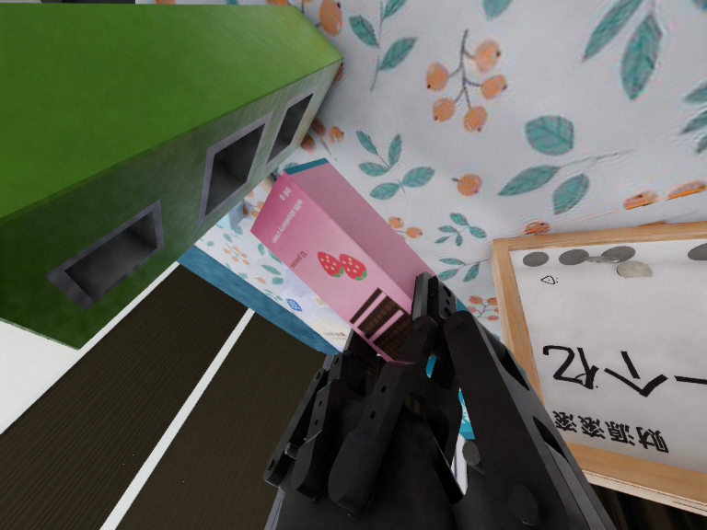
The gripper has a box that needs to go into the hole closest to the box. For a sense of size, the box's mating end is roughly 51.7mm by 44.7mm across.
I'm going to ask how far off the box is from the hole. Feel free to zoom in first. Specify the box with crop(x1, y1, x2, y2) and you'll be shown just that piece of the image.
crop(90, 30, 500, 440)
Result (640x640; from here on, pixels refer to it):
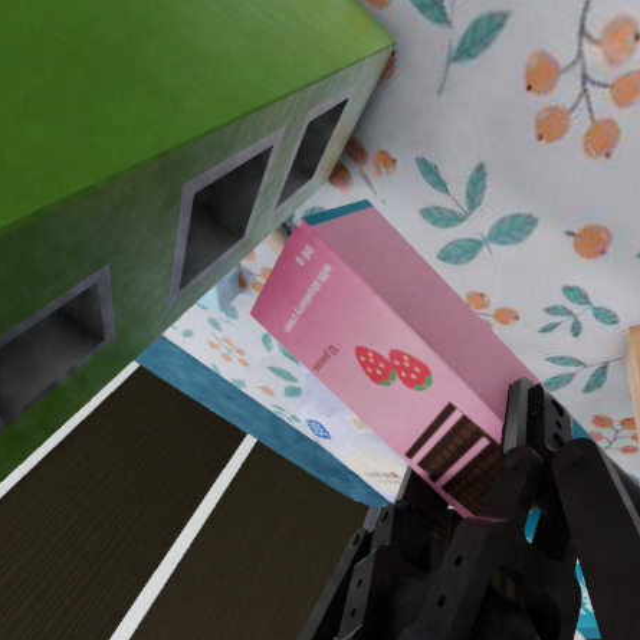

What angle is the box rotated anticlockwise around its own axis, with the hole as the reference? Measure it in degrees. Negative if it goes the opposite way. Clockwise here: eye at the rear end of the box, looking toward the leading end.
-8

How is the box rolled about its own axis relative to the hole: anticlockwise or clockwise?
Clockwise

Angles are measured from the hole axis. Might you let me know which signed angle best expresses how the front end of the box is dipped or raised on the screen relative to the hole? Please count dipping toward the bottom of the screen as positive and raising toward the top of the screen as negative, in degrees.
-9°

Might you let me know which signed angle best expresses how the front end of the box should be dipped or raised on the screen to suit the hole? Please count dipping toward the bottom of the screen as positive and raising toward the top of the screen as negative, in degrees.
+9°

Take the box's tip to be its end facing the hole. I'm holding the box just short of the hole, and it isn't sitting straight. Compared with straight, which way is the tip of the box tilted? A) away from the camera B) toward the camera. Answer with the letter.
A

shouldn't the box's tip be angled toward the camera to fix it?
yes

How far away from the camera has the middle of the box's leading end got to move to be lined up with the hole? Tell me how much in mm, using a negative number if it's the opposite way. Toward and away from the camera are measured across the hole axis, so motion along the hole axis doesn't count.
5.0

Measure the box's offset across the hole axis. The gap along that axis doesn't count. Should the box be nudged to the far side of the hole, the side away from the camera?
Yes

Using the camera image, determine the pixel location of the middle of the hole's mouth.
(224,220)

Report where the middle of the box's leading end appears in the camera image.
(307,254)

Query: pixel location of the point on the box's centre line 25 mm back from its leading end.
(351,299)

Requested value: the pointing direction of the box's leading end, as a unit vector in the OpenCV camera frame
[-0.70, -0.70, -0.11]

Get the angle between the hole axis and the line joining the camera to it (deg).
73

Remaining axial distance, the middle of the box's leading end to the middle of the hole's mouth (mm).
32.0 mm

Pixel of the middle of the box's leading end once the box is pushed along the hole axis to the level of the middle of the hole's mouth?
(233,199)
